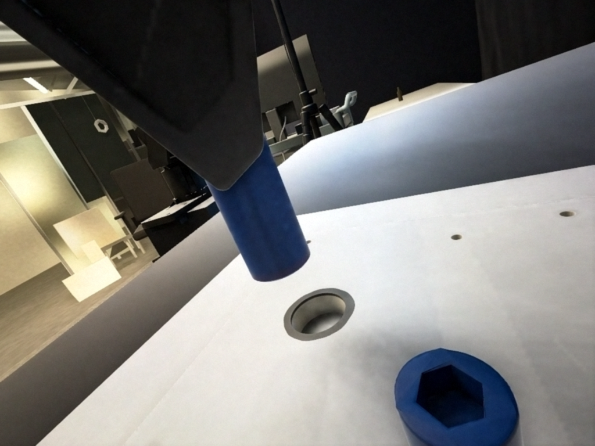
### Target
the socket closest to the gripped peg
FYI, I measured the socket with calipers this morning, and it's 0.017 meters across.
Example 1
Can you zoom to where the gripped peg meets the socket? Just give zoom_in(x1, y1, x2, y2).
zoom_in(180, 120, 480, 420)
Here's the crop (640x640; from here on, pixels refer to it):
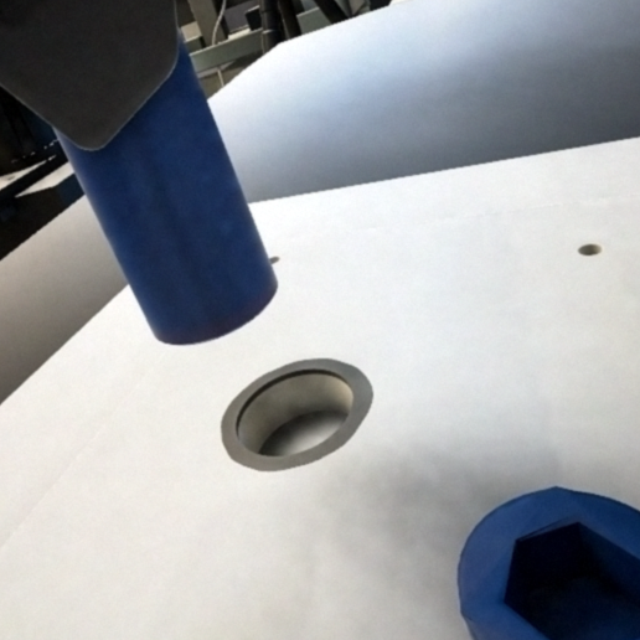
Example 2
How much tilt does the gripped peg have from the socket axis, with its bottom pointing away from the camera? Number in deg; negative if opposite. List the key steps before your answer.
If it were straight, the gripped peg would be seen about 64° from end-on
It's seen about 65° from end-on
Its top leans 65 - 64 = 1° farther from the camera, so its bottom points closer to the camera
Answer: -1
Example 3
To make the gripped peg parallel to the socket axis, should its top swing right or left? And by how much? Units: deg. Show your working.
Bottom at x=216, y=307
20 mm back along its center line: x=149, y=154
If it were straight, that would be at x=149, y=154
The difference has a component of 0.2 px left
At about 9.22 px/mm, that's 0.2 / 9.22 = 0.0 mm
Its top leans asin(0.0 / 20) = 0° that way
Answer: 0°
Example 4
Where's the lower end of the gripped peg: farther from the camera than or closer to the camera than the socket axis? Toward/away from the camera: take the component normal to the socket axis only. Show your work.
Bottom at x=216, y=307, socket at x=293, y=409
Gap along the axis ≈ 21.4 mm
Pushed straight in, it lands at x=275, y=441
Its miss has a component of 22.4 px closer to the camera
Scale that way ≈ 4.79 px/mm
Offset = 22.4 / 4.79 = 4.7 mm
Answer: closer
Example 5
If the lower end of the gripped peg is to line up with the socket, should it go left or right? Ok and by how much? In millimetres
4.0 mm right
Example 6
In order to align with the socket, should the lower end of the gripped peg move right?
yes
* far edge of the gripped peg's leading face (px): x=207, y=282
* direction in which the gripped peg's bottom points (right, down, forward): [0.35, 0.88, 0.32]
